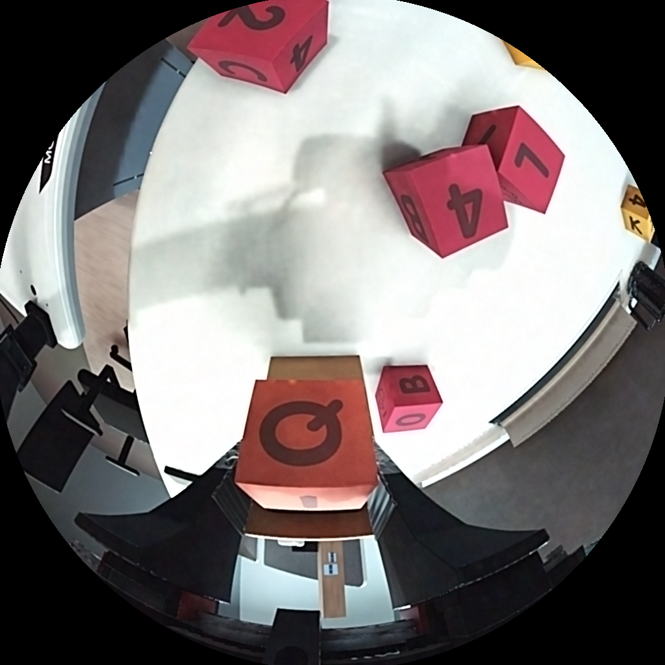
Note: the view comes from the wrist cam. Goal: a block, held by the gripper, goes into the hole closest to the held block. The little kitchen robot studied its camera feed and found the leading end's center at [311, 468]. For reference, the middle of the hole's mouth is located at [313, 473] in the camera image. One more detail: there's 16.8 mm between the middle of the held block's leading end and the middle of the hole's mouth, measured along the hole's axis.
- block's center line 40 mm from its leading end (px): [307, 437]
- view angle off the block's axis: 20 degrees
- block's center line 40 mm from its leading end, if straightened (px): [306, 437]
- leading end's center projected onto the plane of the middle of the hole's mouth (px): [313, 477]

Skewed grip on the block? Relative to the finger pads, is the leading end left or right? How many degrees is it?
0 degrees

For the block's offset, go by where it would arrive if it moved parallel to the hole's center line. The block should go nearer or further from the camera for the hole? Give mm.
Further, 2.6 mm.
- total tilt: 1 degree
